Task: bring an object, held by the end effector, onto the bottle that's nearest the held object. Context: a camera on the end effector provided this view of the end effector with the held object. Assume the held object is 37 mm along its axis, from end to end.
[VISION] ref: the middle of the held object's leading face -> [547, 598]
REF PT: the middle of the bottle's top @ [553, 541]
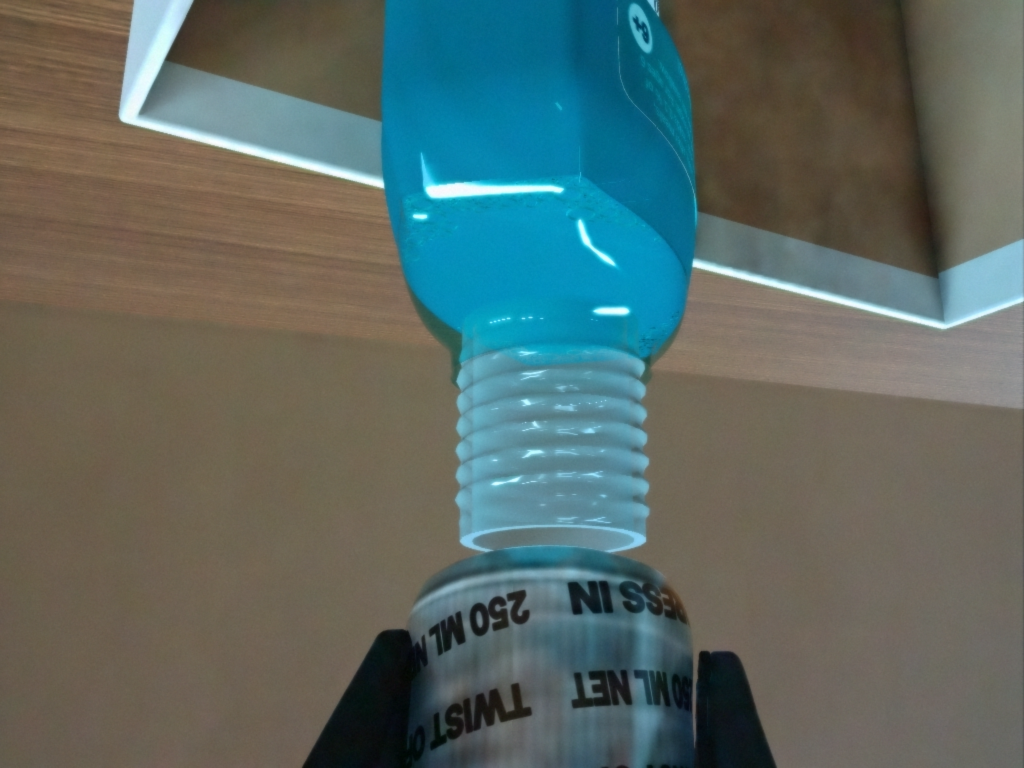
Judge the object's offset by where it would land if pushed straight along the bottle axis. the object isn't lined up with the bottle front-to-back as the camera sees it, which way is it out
forward, toward the camera

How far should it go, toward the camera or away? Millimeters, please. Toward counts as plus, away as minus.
-7.4 mm

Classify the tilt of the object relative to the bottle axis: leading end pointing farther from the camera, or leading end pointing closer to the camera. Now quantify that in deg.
16° farther

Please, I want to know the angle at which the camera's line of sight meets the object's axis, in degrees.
67

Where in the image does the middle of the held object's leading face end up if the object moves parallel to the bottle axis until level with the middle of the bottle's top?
[546, 531]

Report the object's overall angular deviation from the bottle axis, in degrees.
16
